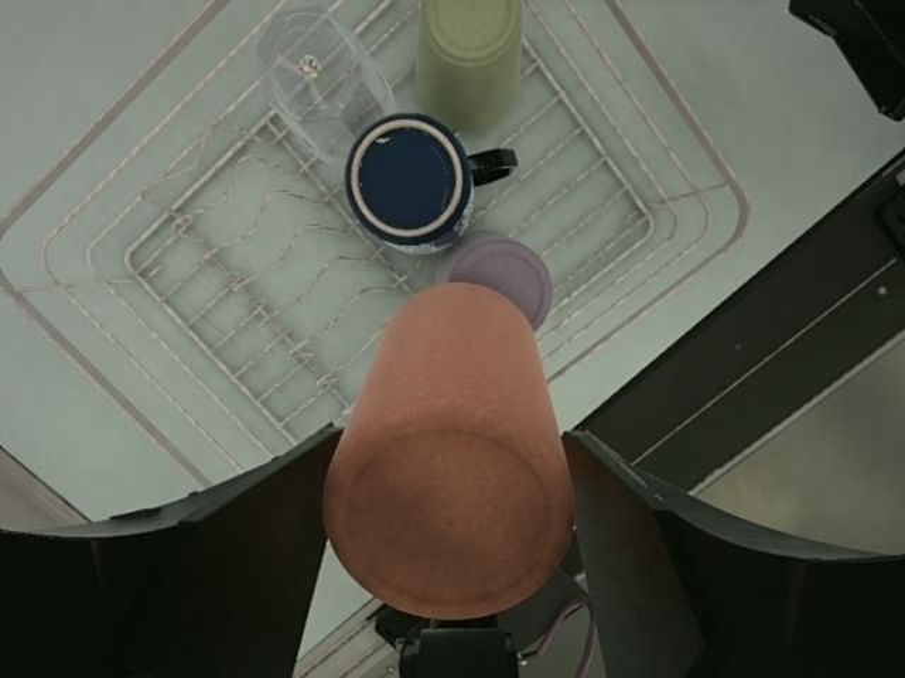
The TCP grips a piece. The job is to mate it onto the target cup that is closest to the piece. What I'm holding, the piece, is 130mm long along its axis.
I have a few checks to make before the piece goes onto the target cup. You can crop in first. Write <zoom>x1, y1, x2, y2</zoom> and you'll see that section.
<zoom>320, 150, 710, 540</zoom>
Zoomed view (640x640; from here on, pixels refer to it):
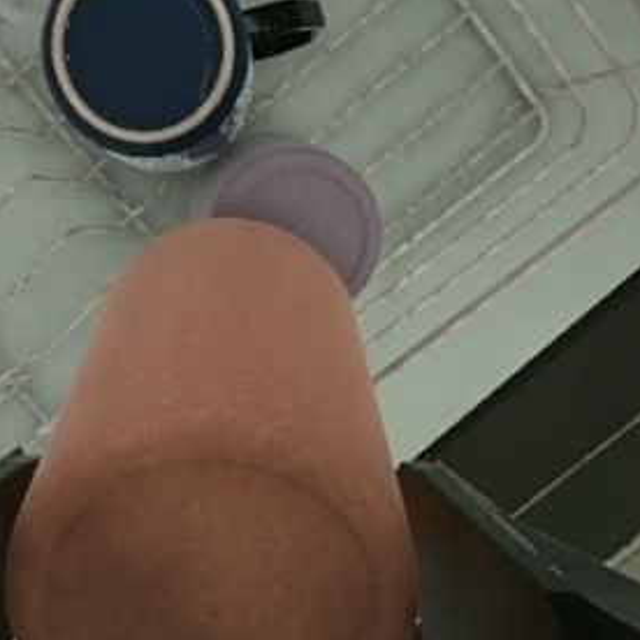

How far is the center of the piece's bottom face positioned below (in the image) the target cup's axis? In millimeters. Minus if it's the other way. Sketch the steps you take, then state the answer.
Leading end at (227, 347), target cup at (295, 238)
Gap along the axis ≈ 13.1 mm
Pushed straight on, it lands at (227, 338)
Its miss has a component of 100.0 px toward the bottom of the picture
Scale that way ≈ 2.84 px/mm
Offset = 100.0 / 2.84 = 35.2 mm
Final answer: 35.2

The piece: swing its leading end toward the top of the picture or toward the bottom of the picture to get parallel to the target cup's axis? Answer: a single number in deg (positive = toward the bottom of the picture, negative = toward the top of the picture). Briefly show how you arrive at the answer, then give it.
Leading end at (227, 347)
50 mm back along its center line: (223, 407)
If it were straight, that would be at (227, 394)
The difference has a component of 13.3 px toward the bottom of the picture
At about 3.62 px/mm, that's 13.3 / 3.62 = 3.7 mm
Its rear end leans asin(3.7 / 50) = 4° that way, so its leading end points toward the top of the picture
Final answer: 4

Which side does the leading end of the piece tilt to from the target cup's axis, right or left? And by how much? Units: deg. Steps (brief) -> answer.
Leading end at (227, 347)
50 mm back along its center line: (223, 407)
If it were straight, that would be at (227, 394)
The difference has a component of 4.3 px left
At about 3.78 px/mm, that's 4.3 / 3.78 = 1.1 mm
Its rear end leans asin(1.1 / 50) = 1° that way, so its leading end points right
Final answer: Right, 1 degree

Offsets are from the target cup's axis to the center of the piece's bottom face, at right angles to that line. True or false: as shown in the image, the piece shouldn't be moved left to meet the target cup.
True

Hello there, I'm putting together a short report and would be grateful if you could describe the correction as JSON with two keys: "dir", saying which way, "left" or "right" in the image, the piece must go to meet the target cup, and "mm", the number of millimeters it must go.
{"dir": "right", "mm": 23.4}

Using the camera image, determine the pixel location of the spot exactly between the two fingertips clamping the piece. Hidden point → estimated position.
(217, 442)

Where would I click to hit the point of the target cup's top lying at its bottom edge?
(294, 323)

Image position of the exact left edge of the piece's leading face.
(97, 346)

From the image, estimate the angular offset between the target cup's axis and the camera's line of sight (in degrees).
8 degrees

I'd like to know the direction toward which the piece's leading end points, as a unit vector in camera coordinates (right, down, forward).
[0.03, -0.26, 0.96]

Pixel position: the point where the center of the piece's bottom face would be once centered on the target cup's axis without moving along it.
(299, 242)
